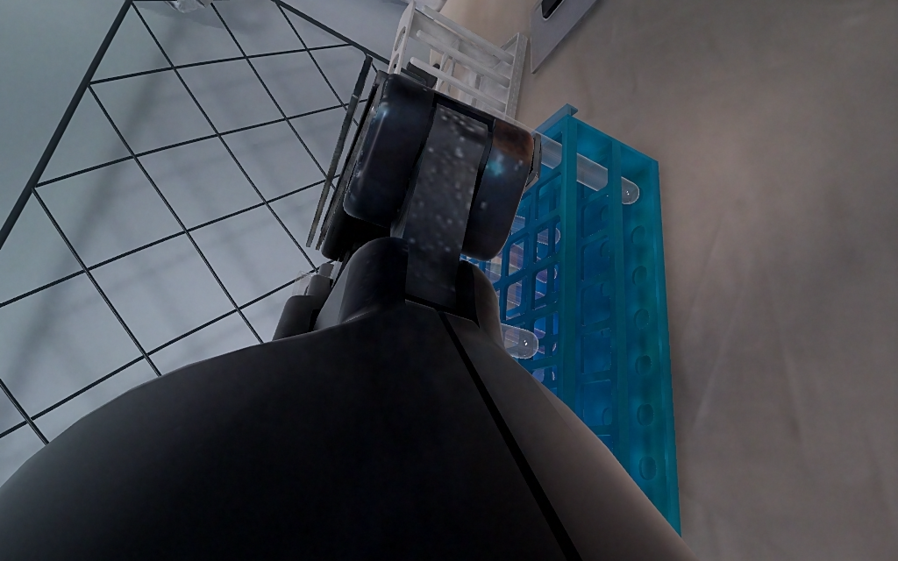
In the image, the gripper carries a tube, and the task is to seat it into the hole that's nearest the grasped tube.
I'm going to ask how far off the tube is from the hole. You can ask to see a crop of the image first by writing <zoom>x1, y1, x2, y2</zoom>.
<zoom>460, 260, 600, 400</zoom>
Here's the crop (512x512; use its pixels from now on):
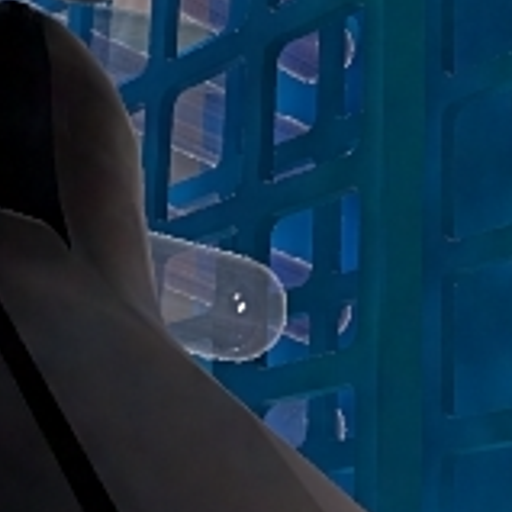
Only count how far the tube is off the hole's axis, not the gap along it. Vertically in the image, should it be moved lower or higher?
Higher
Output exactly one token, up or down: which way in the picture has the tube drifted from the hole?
down
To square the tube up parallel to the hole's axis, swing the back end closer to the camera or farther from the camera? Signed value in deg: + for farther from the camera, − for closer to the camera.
-1.0
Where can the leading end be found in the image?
[276, 318]
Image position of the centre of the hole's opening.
[303, 278]
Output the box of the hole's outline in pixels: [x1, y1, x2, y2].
[249, 181, 359, 371]
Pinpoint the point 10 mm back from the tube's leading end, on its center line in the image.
[203, 300]
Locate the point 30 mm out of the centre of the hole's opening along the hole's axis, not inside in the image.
[84, 216]
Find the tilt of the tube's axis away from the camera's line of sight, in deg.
54.2
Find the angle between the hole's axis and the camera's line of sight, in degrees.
52.7
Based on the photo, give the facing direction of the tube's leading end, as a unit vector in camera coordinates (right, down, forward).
[0.87, 0.26, 0.42]
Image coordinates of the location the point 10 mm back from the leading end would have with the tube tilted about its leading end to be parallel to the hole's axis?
[205, 300]
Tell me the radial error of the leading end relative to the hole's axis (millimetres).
5.3
